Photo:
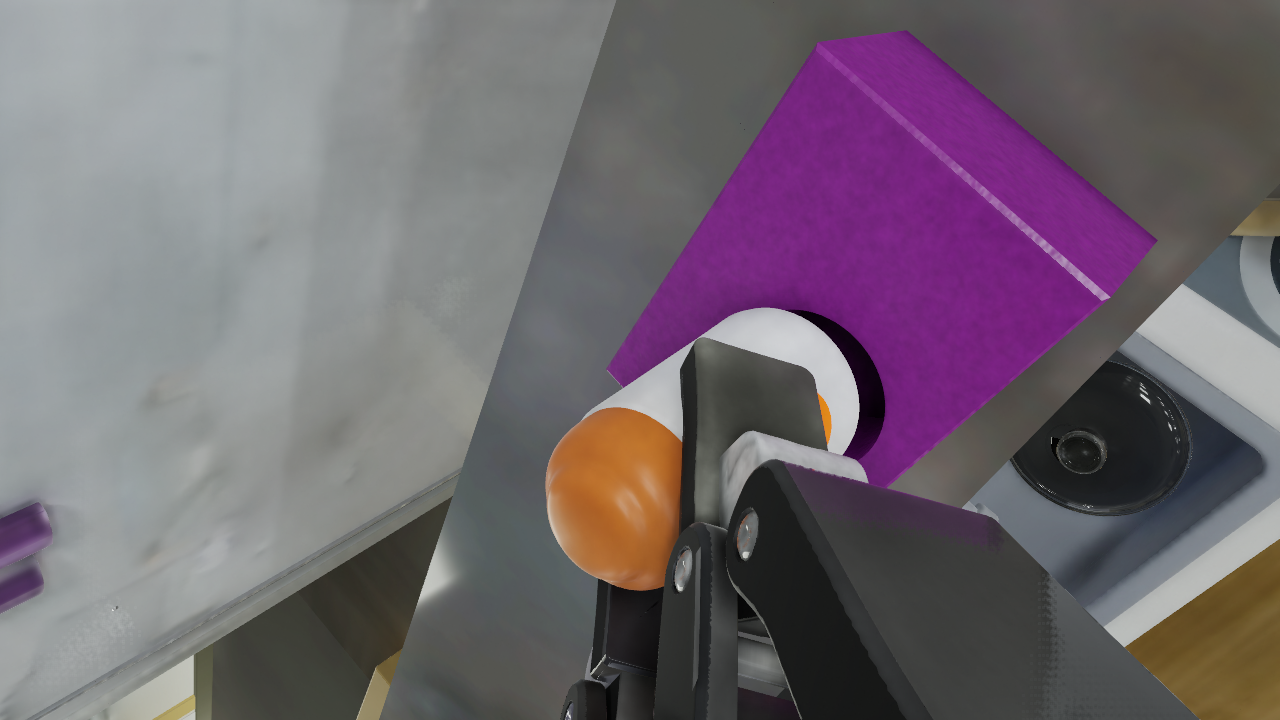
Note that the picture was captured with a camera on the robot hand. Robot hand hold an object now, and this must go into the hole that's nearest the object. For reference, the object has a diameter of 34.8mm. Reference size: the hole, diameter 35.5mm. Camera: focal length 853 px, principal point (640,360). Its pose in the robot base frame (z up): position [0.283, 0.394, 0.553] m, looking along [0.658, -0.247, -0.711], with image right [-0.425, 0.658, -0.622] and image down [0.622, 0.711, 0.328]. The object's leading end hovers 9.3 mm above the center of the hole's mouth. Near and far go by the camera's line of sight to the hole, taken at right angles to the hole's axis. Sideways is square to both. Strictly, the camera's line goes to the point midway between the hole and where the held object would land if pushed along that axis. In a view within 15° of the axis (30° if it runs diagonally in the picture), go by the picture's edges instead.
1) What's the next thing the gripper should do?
Move the object 3.2 mm down in the image and 3.4 mm away from the camera. Then push it straight in.

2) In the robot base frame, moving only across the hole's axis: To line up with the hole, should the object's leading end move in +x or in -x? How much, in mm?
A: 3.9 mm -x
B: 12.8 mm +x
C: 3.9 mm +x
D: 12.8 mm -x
C

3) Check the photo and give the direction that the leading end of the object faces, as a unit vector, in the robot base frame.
[0.00, -0.01, -1.00]

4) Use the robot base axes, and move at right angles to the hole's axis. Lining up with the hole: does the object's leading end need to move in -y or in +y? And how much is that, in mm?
2.5 mm +y

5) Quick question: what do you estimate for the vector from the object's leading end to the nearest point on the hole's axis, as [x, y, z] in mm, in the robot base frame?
[3.9, 2.5, 0.0]
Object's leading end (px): (782,387)
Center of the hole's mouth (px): (803,391)
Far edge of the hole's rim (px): (750,428)
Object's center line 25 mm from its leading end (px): (712,438)
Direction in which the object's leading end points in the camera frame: [0.61, -0.34, 0.71]
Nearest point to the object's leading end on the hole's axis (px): (781,408)
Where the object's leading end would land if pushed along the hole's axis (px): (805,371)
